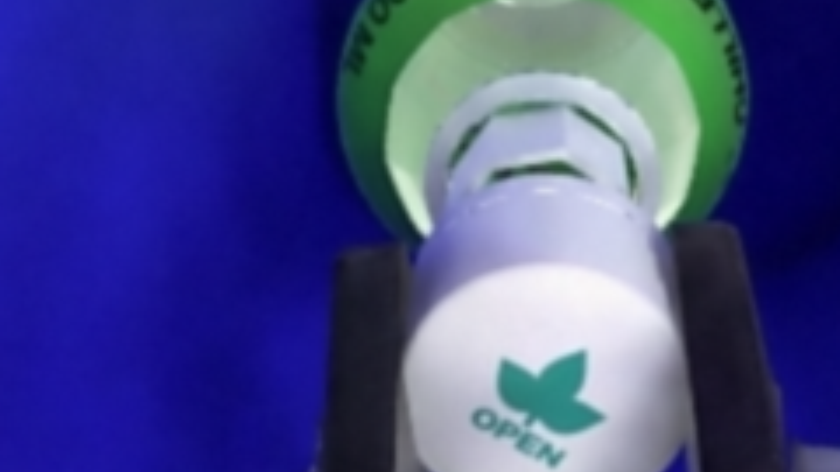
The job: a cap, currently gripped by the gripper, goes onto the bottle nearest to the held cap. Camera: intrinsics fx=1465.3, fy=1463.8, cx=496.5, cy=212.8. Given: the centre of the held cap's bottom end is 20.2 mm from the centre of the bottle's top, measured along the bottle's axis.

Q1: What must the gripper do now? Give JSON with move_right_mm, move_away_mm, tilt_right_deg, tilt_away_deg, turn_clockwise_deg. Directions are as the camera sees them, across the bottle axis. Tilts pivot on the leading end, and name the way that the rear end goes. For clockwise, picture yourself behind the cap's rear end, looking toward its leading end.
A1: {"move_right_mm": -0.4, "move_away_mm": 1.9, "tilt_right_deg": 0, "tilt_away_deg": -4, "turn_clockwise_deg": 0}
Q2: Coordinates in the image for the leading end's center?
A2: (545, 296)
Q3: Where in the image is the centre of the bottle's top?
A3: (541, 240)
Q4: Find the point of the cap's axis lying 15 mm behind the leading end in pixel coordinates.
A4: (545, 368)
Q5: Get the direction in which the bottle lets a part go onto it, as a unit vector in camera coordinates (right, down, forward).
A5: [0.03, -0.37, 0.93]
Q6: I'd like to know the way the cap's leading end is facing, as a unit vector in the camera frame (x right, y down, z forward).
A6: [0.03, -0.43, 0.90]
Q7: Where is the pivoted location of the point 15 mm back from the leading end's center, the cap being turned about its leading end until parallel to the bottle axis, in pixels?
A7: (545, 359)
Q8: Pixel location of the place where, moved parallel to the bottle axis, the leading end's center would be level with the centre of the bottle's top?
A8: (544, 226)
